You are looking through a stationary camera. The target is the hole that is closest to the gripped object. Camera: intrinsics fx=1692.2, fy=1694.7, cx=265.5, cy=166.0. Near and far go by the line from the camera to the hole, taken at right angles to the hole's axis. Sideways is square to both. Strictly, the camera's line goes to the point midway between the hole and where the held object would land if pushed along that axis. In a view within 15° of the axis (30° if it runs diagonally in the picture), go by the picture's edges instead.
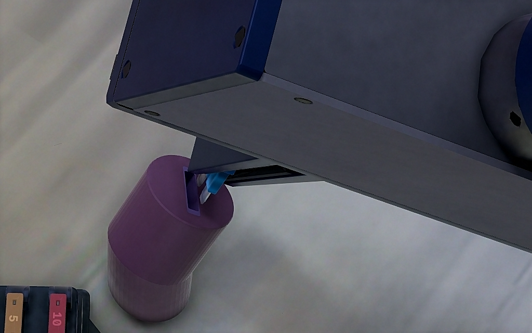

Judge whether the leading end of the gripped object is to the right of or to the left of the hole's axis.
right

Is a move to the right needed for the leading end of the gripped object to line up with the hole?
no

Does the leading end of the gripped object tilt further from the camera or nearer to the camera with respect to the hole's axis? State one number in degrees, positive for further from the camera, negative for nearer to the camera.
-5

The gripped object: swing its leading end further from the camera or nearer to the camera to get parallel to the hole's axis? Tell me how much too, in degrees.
further, 5 degrees

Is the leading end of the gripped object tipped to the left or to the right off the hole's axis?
right

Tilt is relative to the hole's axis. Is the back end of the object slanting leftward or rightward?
It slants leftward.

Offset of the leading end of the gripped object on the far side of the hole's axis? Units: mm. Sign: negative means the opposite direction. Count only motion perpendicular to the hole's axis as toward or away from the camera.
-3.9

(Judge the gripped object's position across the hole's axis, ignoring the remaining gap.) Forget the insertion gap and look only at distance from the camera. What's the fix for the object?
Move it away from the camera.

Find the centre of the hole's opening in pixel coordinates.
(191, 190)

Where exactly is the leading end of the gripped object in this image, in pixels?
(199, 192)

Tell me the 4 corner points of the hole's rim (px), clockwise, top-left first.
(184, 170), (194, 173), (198, 211), (188, 208)

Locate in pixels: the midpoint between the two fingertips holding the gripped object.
(221, 141)

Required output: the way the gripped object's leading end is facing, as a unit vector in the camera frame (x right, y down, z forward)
[-0.48, 0.73, 0.49]

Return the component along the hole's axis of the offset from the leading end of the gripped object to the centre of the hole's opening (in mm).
4.4 mm

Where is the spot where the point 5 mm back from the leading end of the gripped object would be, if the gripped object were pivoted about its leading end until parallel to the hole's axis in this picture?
(206, 182)

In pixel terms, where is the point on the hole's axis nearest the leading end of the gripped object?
(197, 182)

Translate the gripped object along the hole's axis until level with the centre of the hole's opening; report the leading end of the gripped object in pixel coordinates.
(193, 200)
